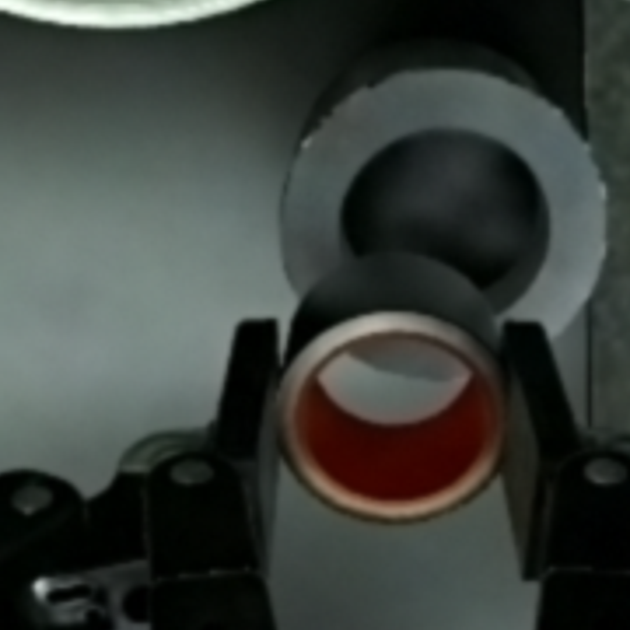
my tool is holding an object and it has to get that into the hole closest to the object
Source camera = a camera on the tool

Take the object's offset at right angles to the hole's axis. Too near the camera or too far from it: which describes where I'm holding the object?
Too far from it.
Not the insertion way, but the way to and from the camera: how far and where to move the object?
16.1 mm closer to the camera
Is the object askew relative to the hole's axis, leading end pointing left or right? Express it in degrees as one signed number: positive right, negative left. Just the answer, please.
0.4
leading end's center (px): (393, 352)
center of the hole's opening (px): (445, 232)
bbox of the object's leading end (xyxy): [286, 251, 500, 446]
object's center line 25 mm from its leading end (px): (395, 422)
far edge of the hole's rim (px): (455, 330)
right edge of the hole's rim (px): (550, 220)
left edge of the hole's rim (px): (339, 244)
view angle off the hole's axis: 18.0°
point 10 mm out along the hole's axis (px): (448, 250)
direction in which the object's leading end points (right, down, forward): [-0.07, -0.31, 0.95]
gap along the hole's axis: 12.3 mm
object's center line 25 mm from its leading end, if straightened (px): (397, 422)
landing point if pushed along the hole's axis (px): (392, 324)
